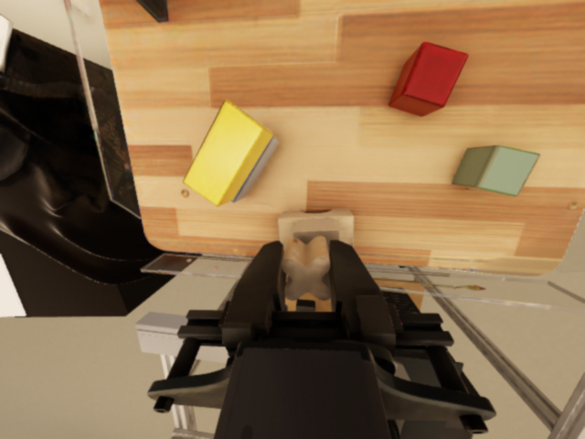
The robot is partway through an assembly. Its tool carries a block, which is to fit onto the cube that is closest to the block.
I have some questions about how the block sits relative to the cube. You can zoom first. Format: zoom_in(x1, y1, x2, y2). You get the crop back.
zoom_in(250, 200, 380, 330)
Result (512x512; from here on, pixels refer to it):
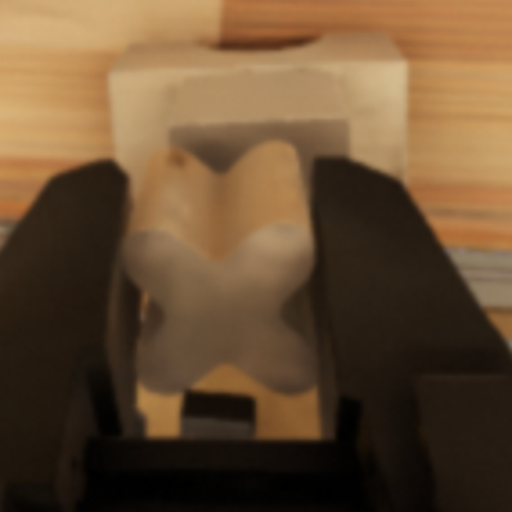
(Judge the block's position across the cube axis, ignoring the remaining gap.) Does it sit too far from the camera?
No.
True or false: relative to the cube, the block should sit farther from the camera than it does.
True
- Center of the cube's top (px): [261, 201]
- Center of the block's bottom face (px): [224, 215]
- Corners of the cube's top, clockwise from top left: [165, 123], [350, 115], [353, 277], [179, 279]
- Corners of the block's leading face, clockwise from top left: [142, 147], [297, 139], [304, 281], [156, 286]
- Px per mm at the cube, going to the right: 5.9
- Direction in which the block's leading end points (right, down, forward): [0.09, -0.27, 0.96]
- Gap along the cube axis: 10 mm
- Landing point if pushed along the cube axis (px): [226, 190]
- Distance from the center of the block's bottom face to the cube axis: 6 mm
